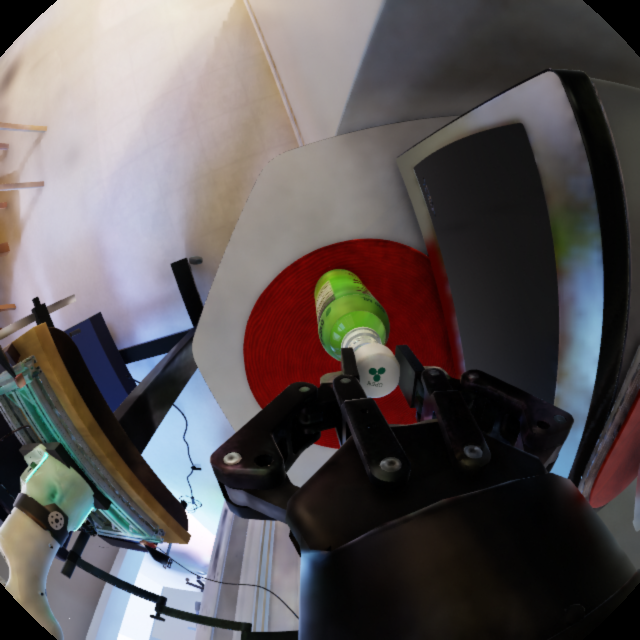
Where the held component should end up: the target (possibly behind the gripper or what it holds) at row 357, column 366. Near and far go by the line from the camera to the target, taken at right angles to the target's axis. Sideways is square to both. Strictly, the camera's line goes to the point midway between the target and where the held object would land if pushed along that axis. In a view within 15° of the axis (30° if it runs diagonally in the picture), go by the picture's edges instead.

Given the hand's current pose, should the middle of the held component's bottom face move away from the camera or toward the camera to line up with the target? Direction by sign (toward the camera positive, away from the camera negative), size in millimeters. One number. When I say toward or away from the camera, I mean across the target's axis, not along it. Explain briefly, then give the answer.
Leading end at [372, 364], target at [366, 357]
Gap along the axis ≈ 27.2 mm
Pushed straight on, it lands at [364, 346]
Its miss has a component of 10.8 px toward the camera
Scale that way ≈ 1.21 px/mm
Offset = 10.8 / 1.21 = 8.9 mm
Answer: -8.9
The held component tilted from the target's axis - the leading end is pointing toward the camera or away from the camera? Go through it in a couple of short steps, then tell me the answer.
If it were straight, the held component would be seen about 31° from end-on
It's seen about 26° from end-on
Its tail end leans 31 - 26 = 5° toward the camera, so its leading end points away from the camera
Answer: away
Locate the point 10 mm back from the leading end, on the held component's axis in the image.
[374, 371]
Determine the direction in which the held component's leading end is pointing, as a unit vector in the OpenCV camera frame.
[0.00, -0.25, 0.97]
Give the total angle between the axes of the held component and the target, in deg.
6
